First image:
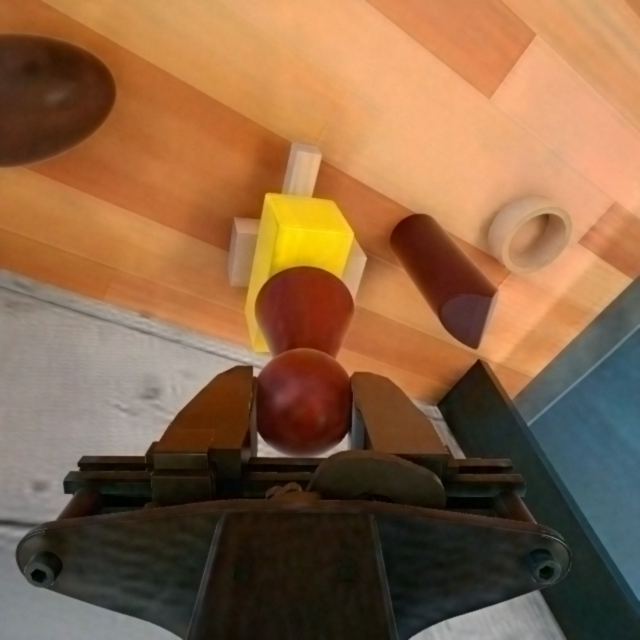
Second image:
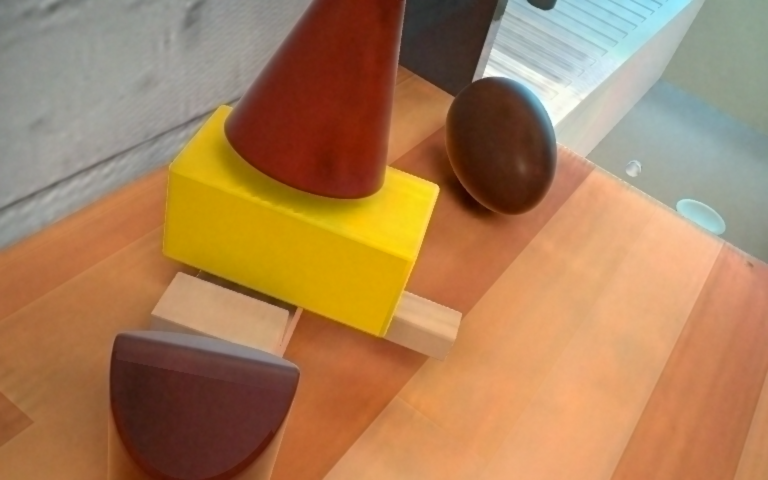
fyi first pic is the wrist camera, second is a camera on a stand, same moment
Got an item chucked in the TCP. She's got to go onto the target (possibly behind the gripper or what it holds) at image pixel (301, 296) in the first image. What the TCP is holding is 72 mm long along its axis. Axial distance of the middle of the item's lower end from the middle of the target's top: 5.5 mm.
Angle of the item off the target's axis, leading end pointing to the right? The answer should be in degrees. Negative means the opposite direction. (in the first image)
10
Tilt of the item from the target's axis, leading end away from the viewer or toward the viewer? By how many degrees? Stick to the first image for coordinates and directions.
Away, 11 degrees
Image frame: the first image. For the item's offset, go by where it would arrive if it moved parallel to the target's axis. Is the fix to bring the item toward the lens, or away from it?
Toward the lens, 2.8 mm.
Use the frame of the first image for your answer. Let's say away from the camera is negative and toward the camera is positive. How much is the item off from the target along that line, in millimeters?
-2.8 mm
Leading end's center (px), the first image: (304, 310)
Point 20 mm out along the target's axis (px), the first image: (312, 327)
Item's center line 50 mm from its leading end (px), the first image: (303, 390)
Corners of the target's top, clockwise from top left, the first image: (278, 224), (356, 233), (319, 354), (252, 353)
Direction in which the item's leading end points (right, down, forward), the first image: [-0.02, -0.51, 0.86]
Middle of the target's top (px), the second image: (312, 174)
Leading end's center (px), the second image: (305, 154)
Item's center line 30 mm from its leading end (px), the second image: (351, 33)
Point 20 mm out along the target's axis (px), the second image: (330, 105)
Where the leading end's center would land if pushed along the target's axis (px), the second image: (300, 172)
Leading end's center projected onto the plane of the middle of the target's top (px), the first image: (301, 302)
